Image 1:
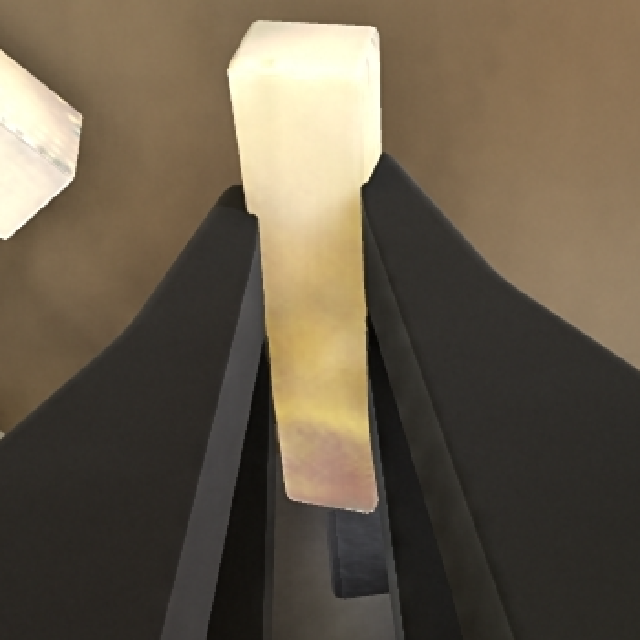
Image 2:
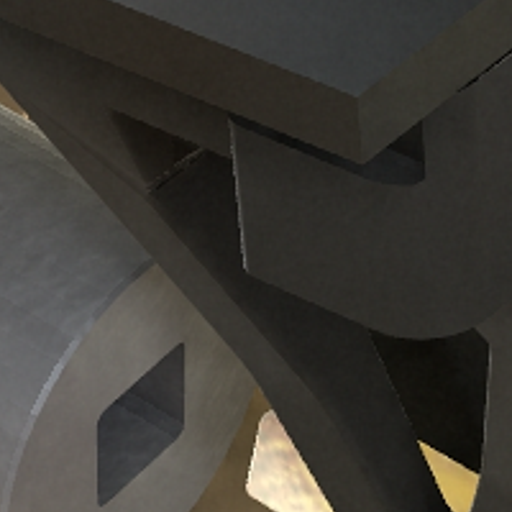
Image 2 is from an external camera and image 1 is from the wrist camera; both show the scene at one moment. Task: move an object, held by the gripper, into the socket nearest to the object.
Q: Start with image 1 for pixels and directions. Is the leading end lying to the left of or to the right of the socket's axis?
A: Left
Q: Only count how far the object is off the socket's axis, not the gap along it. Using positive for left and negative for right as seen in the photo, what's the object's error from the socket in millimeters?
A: +4.8 mm
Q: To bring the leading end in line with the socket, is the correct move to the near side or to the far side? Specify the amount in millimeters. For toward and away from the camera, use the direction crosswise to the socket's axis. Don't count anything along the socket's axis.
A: 3.1 mm to the far side
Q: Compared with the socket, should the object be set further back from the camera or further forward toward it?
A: Further back
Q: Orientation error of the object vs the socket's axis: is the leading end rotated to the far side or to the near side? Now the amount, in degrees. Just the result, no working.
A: 1° to the near side
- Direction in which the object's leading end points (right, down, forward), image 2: [-0.75, -0.46, 0.47]
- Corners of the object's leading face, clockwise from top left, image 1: (306, 446), (388, 451), (375, 517), (288, 512)
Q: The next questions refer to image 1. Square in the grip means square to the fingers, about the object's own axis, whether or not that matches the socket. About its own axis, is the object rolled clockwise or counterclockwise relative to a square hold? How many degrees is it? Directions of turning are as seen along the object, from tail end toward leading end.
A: 11° clockwise
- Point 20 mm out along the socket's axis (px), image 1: (383, 402)
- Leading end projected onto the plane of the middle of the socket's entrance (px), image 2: (173, 376)
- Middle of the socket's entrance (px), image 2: (141, 424)
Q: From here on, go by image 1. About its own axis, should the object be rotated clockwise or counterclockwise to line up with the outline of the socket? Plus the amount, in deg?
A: 13° counterclockwise
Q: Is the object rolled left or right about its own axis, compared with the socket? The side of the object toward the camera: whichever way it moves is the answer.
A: Left
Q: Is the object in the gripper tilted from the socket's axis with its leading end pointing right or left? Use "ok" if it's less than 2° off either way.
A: ok
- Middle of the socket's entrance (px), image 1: (390, 546)
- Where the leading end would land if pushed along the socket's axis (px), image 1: (347, 570)
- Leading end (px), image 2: (276, 436)
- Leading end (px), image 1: (340, 481)
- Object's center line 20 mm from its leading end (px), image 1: (328, 317)
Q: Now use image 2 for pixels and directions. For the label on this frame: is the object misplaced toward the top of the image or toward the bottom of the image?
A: Top
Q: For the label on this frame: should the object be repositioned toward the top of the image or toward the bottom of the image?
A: Bottom
